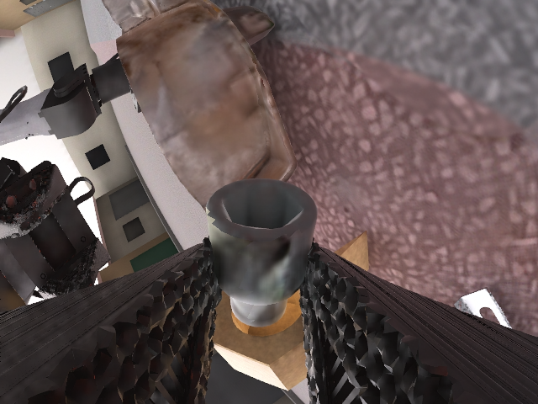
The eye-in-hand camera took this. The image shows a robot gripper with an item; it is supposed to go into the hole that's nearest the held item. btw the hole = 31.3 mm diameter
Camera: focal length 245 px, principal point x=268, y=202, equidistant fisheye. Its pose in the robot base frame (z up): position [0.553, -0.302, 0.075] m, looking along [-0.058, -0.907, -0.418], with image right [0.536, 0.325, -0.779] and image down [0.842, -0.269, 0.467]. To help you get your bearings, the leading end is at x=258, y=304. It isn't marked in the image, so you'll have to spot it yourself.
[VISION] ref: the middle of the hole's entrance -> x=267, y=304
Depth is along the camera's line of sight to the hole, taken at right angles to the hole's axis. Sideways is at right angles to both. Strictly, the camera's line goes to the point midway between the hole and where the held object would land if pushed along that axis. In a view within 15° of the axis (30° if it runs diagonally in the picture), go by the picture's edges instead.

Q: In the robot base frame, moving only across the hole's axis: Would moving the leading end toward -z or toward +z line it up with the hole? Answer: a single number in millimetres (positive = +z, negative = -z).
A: -5.1

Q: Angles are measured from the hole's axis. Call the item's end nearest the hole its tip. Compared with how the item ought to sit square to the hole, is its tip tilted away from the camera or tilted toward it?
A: Away from the camera

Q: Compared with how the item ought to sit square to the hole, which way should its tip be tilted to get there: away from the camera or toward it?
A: Toward it

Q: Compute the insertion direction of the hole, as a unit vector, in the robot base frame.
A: [0.85, -0.53, 0.00]

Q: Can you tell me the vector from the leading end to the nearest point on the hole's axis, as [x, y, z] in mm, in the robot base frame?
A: [-3.9, -6.3, -5.1]

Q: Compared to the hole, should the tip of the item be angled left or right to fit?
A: Right.

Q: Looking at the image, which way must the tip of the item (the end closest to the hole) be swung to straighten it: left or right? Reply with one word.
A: right

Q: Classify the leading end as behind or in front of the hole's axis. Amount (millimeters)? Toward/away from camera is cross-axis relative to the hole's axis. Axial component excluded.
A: in front, 8.5 mm

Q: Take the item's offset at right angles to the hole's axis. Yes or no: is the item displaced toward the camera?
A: Yes

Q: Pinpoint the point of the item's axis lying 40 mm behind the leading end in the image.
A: x=261, y=211

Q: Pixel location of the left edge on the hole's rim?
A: x=232, y=319

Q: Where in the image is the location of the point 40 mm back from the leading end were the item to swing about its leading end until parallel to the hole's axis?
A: x=212, y=209

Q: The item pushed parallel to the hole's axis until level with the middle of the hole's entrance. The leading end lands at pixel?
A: x=267, y=321
